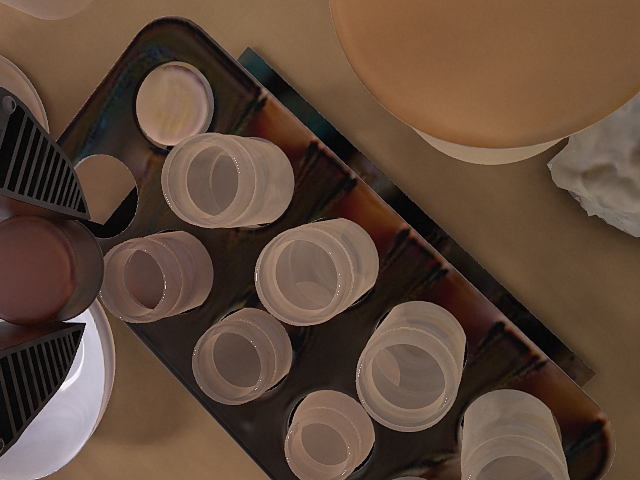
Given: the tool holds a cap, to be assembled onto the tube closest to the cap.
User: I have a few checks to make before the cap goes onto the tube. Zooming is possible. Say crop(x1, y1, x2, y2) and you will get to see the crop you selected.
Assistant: crop(0, 120, 280, 400)
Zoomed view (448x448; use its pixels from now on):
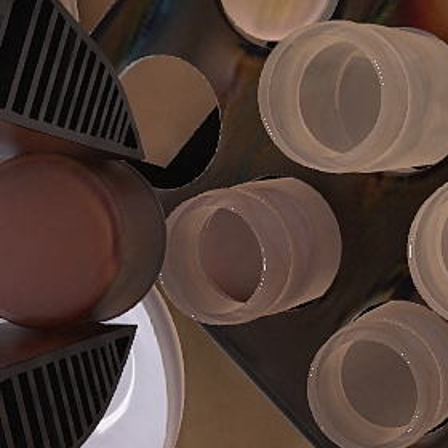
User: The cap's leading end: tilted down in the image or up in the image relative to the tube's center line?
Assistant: down
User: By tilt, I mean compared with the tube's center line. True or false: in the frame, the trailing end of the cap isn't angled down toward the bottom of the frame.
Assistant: True
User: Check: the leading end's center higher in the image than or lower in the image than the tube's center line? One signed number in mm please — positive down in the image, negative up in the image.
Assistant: -9.0
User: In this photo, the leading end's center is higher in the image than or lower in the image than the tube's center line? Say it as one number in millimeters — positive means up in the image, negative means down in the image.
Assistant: 9.0
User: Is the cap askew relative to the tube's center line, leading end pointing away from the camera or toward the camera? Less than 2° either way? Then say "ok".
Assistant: away
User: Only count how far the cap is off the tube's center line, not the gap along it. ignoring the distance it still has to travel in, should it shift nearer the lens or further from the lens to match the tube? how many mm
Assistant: nearer the lens, 11.0 mm
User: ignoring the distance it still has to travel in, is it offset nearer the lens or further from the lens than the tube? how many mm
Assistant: further from the lens, 11.0 mm
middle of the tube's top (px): (211, 260)
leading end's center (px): (87, 237)
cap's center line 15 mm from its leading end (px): (37, 240)
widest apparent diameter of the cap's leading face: 172 px
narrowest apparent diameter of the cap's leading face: 161 px
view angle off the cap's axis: 30°
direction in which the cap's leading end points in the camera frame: [0.12, 0.02, 0.99]
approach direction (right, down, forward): [0.25, -0.07, 0.97]
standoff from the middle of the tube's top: 20.2 mm
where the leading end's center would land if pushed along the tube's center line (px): (153, 226)
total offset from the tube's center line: 14.2 mm
